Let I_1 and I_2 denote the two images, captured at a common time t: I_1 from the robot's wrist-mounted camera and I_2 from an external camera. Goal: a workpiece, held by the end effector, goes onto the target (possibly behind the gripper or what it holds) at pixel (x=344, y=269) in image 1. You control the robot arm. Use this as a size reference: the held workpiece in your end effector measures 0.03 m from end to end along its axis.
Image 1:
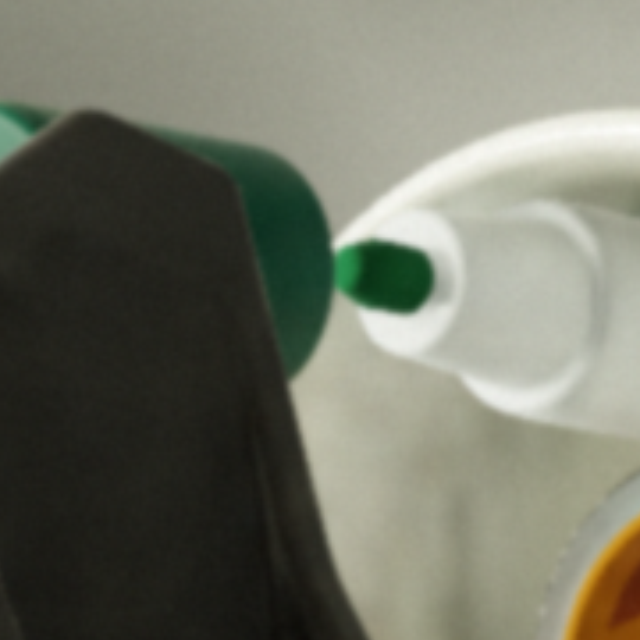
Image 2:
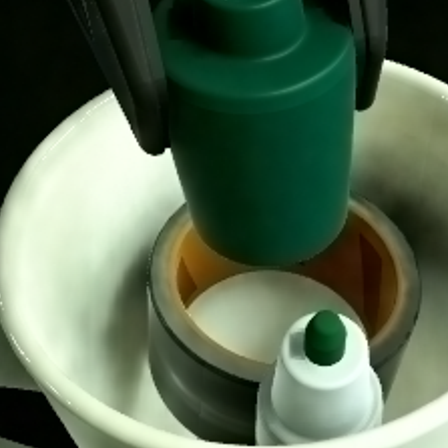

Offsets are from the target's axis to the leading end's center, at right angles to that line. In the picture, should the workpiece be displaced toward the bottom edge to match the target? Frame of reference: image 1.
No
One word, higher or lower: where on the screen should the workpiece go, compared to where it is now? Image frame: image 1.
higher
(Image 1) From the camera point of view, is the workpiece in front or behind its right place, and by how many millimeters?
In front, 6 mm
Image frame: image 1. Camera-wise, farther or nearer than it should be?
Nearer
